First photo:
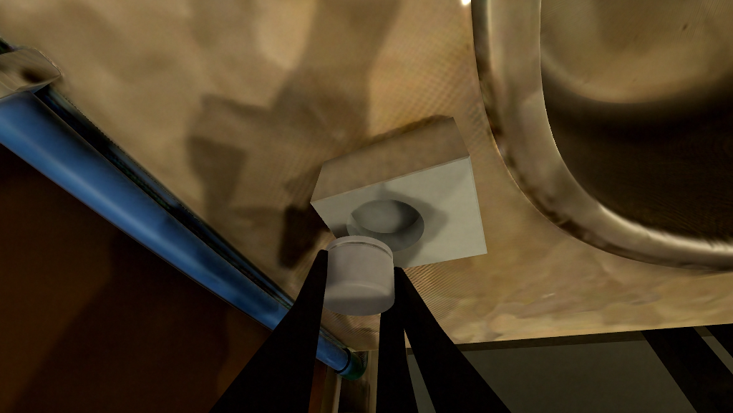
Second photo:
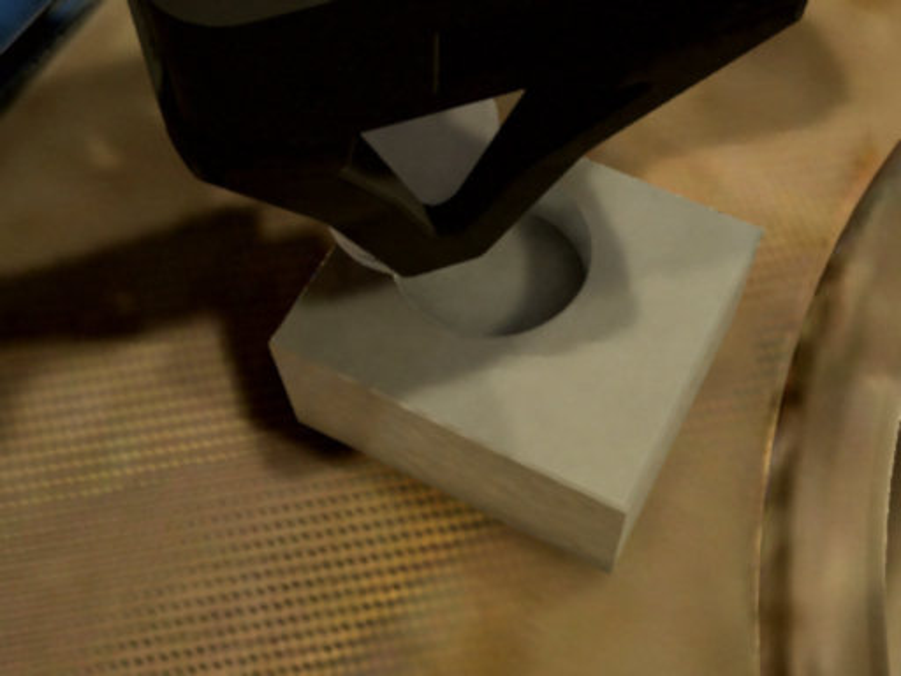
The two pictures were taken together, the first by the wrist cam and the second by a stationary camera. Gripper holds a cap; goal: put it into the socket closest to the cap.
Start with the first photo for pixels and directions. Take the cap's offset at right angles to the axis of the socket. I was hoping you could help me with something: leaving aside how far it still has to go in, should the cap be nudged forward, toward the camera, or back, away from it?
forward

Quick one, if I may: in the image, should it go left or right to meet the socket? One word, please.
right

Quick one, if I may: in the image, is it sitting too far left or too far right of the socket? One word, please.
left

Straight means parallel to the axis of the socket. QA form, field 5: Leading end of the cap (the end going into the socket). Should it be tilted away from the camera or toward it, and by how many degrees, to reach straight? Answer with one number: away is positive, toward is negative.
5°

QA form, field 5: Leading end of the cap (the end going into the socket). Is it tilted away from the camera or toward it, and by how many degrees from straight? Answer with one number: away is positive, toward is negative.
-5°

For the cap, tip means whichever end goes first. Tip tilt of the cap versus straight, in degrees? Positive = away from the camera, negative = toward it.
-5°

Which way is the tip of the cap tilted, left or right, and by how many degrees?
Left, 2 degrees
